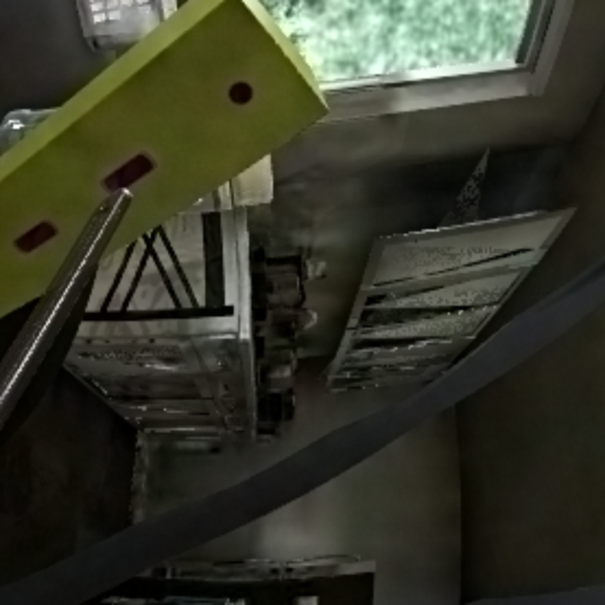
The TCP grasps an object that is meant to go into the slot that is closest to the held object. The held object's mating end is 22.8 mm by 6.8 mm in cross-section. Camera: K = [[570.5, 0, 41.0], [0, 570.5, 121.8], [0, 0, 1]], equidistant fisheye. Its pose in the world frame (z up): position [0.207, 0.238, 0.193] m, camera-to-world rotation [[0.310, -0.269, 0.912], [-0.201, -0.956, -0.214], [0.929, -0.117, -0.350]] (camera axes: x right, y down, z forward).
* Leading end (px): (118, 195)
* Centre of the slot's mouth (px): (128, 174)
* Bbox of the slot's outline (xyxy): [101, 152, 155, 194]
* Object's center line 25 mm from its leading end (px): (98, 229)
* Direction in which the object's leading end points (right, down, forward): [0.43, -0.48, 0.76]
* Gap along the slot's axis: 9 mm
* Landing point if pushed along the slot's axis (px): (121, 185)
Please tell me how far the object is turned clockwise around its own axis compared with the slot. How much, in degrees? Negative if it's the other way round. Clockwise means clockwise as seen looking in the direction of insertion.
-3
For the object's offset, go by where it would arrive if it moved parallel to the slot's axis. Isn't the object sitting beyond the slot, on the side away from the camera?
Yes
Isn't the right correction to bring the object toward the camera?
Yes
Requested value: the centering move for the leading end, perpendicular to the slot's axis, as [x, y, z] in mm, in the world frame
[-1.1, 5.6, 4.4]
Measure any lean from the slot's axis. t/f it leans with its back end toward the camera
false
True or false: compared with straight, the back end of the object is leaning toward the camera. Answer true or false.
false
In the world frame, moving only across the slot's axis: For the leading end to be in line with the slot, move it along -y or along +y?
+y
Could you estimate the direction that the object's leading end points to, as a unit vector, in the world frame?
[0.96, 0.21, 0.19]
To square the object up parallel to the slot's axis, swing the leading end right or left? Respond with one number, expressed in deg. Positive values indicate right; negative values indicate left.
-9
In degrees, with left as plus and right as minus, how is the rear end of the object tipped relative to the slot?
+9°
